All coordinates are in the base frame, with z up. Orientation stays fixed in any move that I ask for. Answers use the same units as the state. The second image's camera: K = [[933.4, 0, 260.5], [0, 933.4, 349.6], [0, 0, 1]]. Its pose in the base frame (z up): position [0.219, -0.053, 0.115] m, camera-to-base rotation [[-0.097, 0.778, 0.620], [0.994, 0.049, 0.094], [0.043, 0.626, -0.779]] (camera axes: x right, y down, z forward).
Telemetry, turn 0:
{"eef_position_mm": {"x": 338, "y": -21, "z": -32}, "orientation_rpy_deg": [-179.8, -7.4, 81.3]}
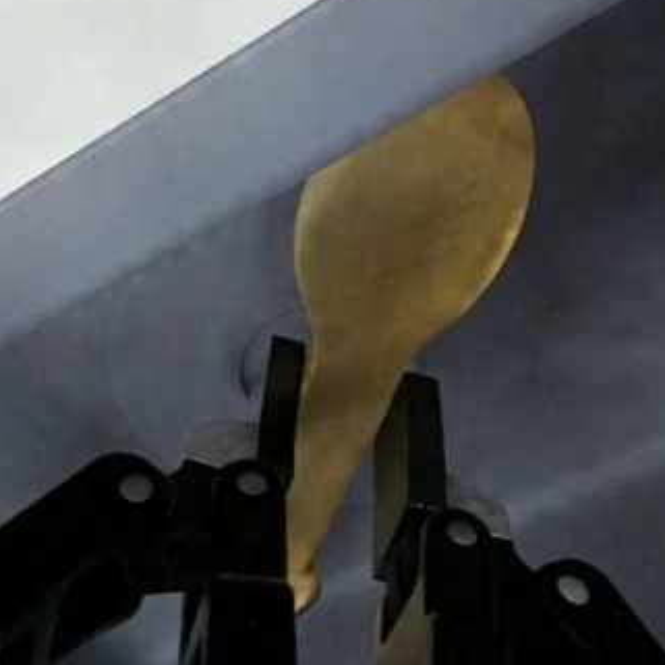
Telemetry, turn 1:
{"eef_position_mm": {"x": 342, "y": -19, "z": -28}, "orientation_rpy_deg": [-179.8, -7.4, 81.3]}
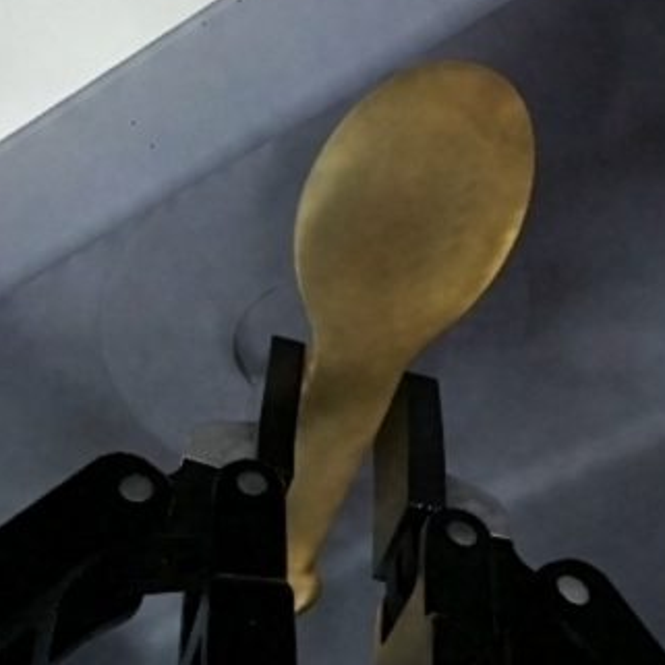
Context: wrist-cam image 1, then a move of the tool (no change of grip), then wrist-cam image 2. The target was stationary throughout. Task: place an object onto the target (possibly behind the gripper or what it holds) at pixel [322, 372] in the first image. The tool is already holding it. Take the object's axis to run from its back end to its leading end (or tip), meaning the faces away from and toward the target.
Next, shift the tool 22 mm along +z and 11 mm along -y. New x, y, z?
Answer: {"x": 342, "y": -30, "z": -6}
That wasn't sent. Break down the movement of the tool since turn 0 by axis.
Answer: {"x": 4, "y": 2, "z": 4}
